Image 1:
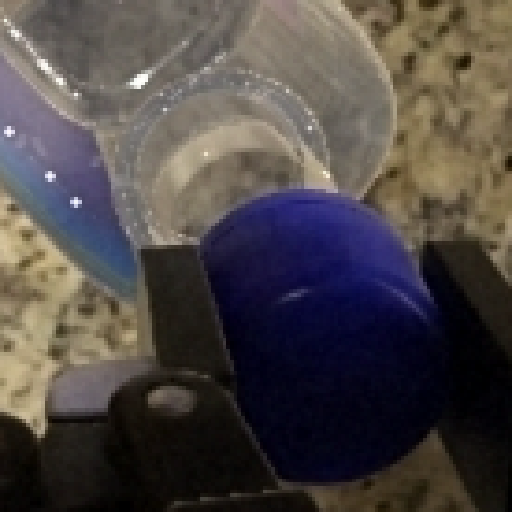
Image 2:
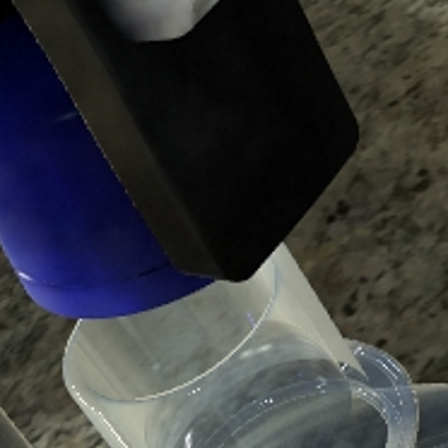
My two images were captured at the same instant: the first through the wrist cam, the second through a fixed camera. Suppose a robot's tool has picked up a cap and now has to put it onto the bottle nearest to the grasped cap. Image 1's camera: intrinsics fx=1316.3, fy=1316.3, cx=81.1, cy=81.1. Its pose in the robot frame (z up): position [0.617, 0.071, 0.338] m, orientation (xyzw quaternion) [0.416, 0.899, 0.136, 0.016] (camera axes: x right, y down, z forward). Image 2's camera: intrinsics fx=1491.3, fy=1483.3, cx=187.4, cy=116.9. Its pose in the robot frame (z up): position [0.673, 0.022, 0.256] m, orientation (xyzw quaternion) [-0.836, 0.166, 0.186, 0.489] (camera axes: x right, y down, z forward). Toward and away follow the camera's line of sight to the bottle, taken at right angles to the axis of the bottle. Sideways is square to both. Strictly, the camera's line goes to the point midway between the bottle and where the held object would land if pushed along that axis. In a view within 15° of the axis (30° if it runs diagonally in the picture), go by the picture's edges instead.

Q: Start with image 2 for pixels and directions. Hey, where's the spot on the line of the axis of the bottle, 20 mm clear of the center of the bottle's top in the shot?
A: (69, 161)

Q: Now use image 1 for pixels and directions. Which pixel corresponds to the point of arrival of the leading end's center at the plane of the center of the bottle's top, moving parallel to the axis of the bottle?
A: (287, 278)

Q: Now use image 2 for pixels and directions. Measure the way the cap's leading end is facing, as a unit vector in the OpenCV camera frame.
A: [0.38, 0.81, 0.45]

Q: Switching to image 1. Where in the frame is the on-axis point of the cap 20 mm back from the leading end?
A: (327, 379)

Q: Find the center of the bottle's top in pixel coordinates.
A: (250, 227)

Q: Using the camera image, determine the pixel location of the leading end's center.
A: (296, 294)

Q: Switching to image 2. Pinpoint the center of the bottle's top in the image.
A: (175, 314)

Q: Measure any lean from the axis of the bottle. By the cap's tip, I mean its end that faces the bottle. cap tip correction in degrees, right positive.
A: 6

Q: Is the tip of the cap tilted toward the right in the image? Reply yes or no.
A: no

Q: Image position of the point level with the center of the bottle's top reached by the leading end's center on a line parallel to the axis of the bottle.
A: (185, 254)

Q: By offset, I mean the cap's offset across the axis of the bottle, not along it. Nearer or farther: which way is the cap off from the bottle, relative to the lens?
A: Farther

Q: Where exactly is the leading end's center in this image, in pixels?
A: (161, 218)

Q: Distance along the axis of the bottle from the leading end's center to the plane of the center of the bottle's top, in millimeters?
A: 5.1 mm
